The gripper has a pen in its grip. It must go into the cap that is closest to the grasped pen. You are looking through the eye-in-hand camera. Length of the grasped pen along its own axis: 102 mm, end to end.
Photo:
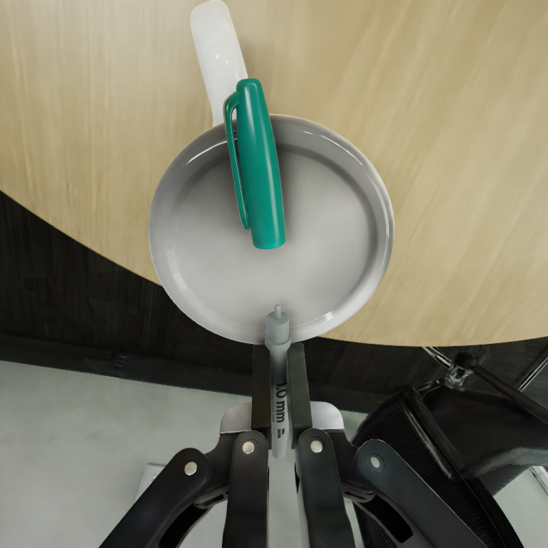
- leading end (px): x=277, y=304
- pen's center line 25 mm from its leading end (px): x=278, y=350
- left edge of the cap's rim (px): x=254, y=244
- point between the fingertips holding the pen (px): x=277, y=356
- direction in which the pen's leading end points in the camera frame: [-0.01, -0.87, -0.50]

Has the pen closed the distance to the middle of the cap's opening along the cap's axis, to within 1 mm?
no
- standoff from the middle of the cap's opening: 28.2 mm
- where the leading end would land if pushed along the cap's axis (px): x=269, y=242
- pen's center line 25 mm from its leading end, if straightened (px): x=283, y=350

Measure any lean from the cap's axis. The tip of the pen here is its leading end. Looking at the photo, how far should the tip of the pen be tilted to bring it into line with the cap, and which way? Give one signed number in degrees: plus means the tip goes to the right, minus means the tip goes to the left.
-6°

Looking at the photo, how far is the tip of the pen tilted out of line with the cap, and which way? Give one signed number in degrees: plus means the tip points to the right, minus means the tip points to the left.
6°

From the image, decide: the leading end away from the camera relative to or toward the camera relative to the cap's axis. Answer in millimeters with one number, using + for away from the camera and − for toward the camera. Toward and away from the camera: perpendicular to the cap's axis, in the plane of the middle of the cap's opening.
0.0

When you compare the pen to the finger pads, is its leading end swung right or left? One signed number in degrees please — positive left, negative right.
0
